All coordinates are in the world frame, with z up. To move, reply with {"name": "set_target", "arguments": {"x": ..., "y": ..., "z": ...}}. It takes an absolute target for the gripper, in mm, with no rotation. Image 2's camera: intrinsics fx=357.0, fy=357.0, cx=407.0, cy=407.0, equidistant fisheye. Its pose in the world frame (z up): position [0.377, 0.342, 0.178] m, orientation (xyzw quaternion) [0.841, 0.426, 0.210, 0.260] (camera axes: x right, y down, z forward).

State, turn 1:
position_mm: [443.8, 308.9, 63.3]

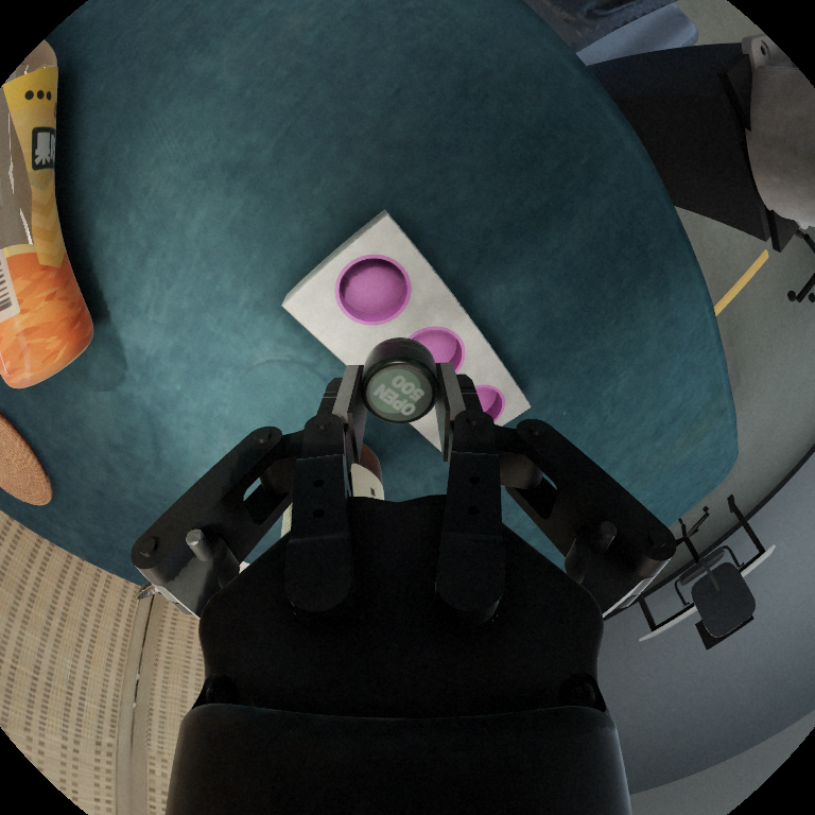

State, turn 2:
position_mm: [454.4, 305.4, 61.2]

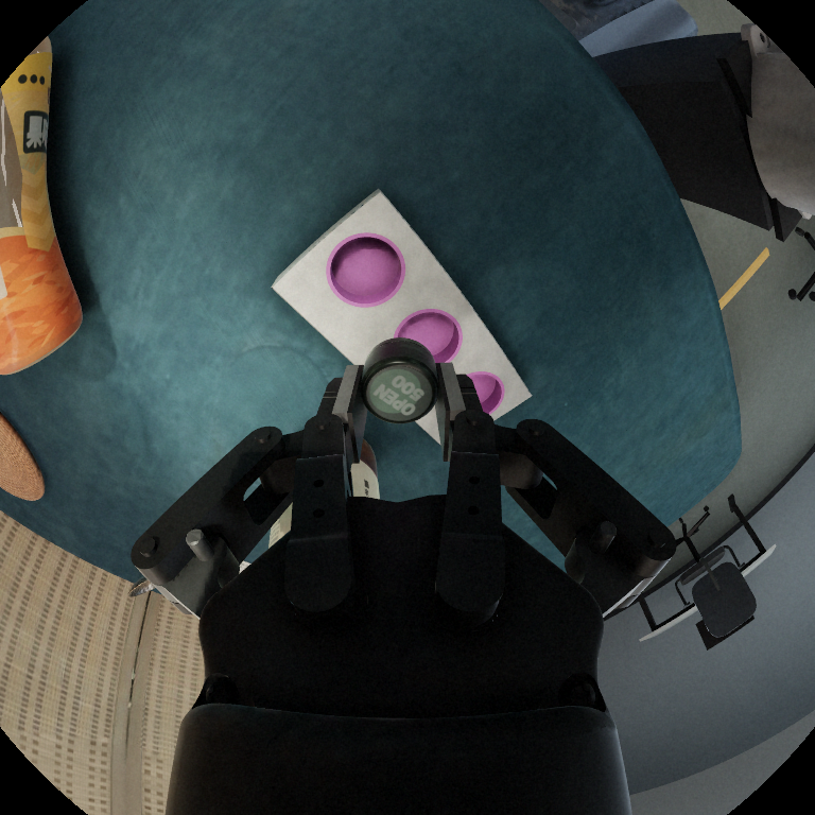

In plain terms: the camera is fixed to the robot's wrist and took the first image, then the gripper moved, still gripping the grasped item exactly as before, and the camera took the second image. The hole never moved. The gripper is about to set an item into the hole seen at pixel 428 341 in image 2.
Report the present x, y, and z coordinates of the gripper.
[454.4, 305.4, 61.2]
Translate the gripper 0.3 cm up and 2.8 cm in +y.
{"name": "set_target", "arguments": {"x": 454.4, "y": 333.4, "z": 64.2}}
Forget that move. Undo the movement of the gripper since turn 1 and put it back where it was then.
{"name": "set_target", "arguments": {"x": 443.8, "y": 308.9, "z": 63.3}}
